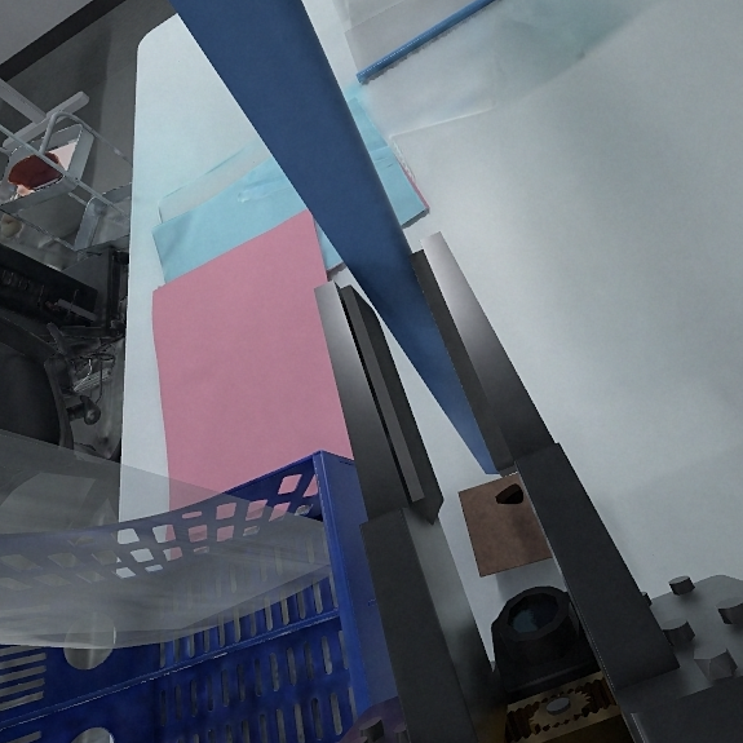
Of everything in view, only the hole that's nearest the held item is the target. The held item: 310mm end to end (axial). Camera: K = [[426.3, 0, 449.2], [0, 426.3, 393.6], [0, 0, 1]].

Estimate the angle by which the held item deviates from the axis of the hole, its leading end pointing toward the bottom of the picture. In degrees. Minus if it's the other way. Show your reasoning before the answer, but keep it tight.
Leading end at (495, 468)
50 mm back along its center line: (482, 444)
If it were straight, that would be at (473, 453)
The difference has a component of 8.0 px toward the top of the picture
At about 2.06 px/mm, that's 8.0 / 2.06 = 3.9 mm
Its rear end leans asin(3.9 / 50) = 4° that way, so its leading end points toward the bottom of the picture
Answer: 4
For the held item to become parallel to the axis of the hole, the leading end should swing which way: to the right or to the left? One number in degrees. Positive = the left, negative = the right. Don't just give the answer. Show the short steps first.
Leading end at (495, 468)
50 mm back along its center line: (482, 444)
If it were straight, that would be at (473, 453)
The difference has a component of 9.1 px to the right
At about 2.03 px/mm, that's 9.1 / 2.03 = 4.5 mm
Its rear end leans asin(4.5 / 50) = 5° that way, so its leading end points to the left
Answer: -5
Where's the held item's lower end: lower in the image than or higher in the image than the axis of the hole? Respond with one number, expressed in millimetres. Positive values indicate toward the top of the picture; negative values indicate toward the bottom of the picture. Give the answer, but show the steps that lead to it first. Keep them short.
Leading end at (495, 468), hole at (509, 495)
Gap along the axis ≈ 29.8 mm
Pushed straight in, it lands at (505, 475)
Its miss has a component of 20.2 px toward the top of the picture
Scale that way ≈ 1.58 px/mm
Offset = 20.2 / 1.58 = 12.8 mm
Answer: 12.8
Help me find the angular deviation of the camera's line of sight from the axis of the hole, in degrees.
12
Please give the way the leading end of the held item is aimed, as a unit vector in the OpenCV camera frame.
[0.22, 0.39, 0.89]
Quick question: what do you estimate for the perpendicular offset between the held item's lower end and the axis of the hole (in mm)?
12.9
